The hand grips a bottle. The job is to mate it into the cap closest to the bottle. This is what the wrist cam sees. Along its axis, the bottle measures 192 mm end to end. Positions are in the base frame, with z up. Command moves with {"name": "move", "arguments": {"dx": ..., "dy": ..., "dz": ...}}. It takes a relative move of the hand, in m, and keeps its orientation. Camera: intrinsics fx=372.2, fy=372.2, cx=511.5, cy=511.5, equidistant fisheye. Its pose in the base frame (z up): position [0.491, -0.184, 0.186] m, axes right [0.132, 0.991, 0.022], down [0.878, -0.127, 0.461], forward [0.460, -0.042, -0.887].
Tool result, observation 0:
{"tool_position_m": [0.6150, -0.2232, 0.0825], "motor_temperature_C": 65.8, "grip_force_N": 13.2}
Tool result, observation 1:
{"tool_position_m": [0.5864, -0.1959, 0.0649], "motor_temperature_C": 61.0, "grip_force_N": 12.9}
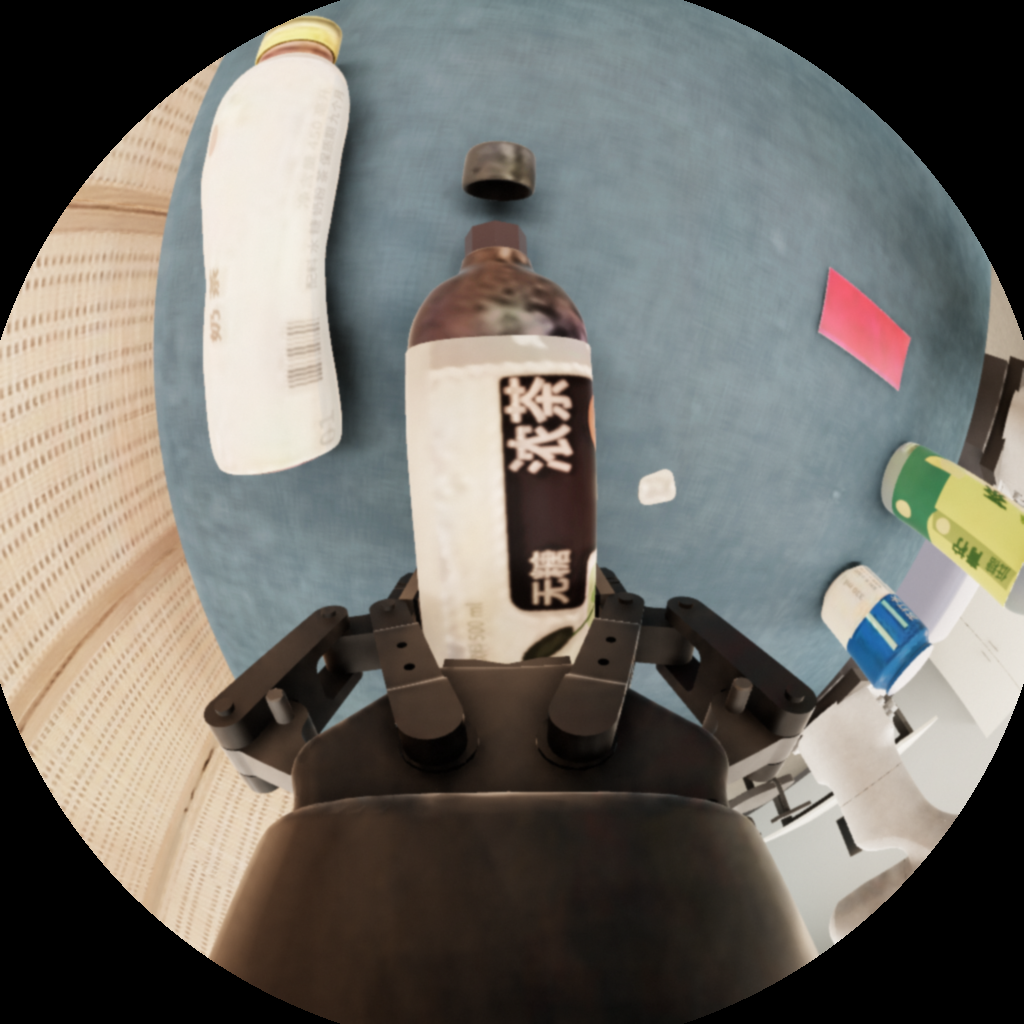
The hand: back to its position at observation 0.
{"name": "move", "arguments": {"dx": 0.0286, "dy": -0.0273, "dz": 0.0176}}
